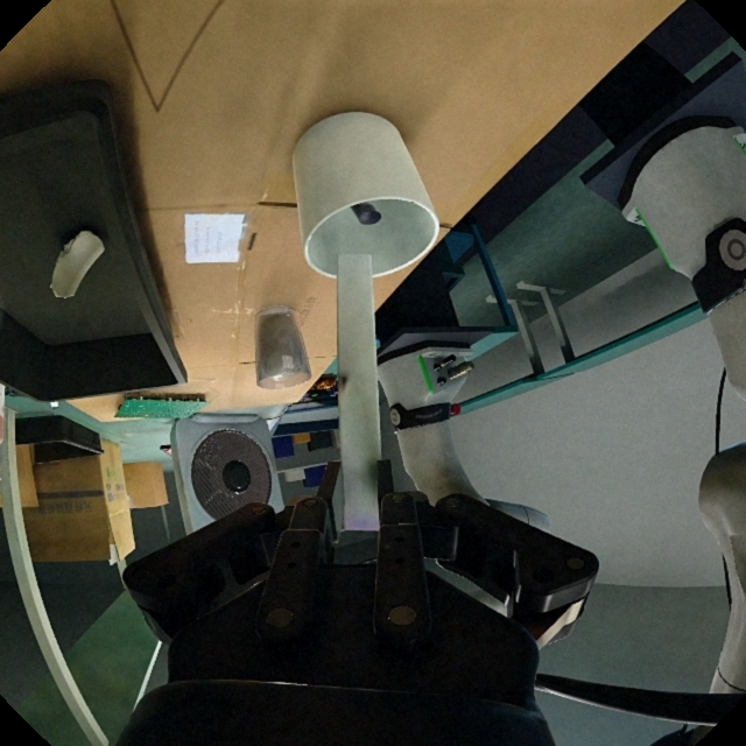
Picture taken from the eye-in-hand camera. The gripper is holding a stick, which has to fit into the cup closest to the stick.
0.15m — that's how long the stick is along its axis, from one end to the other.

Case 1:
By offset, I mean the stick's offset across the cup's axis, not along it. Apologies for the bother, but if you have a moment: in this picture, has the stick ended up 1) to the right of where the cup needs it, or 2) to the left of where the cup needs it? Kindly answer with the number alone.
2

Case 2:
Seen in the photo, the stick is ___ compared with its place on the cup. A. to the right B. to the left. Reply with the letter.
B

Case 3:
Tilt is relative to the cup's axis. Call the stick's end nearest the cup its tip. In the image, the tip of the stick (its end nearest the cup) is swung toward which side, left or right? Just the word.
right

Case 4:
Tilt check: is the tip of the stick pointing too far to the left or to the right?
right

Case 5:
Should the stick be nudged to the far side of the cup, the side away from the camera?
Yes

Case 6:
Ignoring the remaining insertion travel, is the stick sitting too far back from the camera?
No.
